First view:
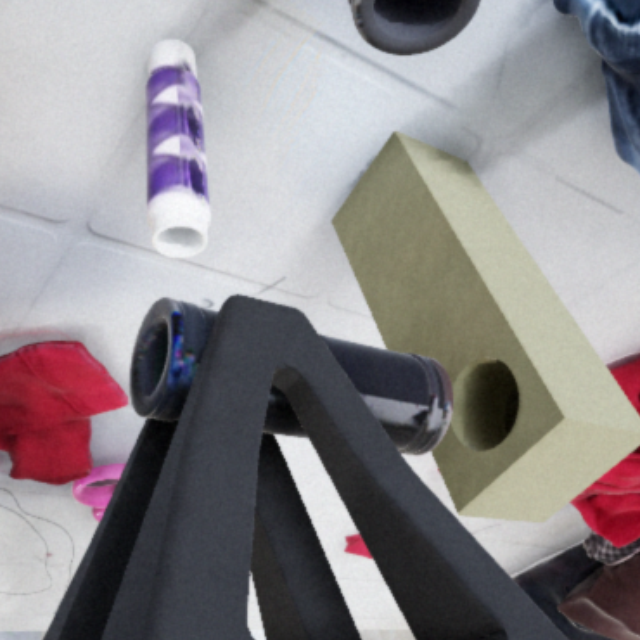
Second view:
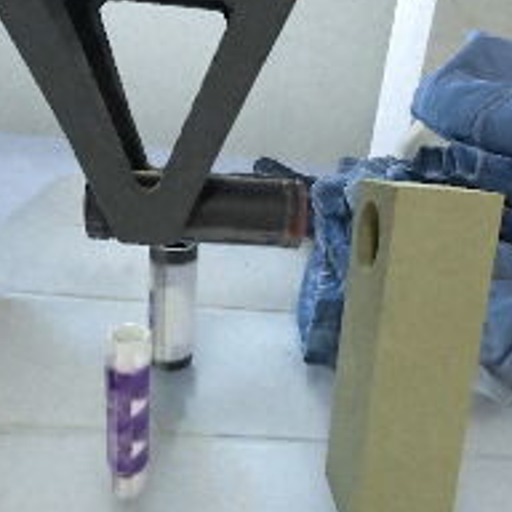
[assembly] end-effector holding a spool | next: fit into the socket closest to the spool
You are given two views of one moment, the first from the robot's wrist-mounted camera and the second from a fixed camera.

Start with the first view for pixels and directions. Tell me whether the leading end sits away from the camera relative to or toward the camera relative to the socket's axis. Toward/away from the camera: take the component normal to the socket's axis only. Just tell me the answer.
Toward

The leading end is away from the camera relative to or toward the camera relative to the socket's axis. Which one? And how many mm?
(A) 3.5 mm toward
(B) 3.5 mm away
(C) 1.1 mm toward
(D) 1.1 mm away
A

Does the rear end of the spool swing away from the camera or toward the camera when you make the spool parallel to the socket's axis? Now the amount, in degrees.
Toward, 1°
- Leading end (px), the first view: (420, 406)
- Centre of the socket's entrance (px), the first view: (482, 403)
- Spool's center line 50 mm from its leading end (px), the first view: (191, 363)
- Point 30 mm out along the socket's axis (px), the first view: (375, 382)
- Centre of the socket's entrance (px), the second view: (367, 236)
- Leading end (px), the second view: (299, 215)
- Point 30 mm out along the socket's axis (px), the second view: (265, 228)
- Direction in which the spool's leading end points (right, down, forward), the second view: [0.99, 0.05, 0.13]
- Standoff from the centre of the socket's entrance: 20.6 mm
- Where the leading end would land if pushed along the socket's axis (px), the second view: (369, 220)
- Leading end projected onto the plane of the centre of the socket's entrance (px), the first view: (491, 419)
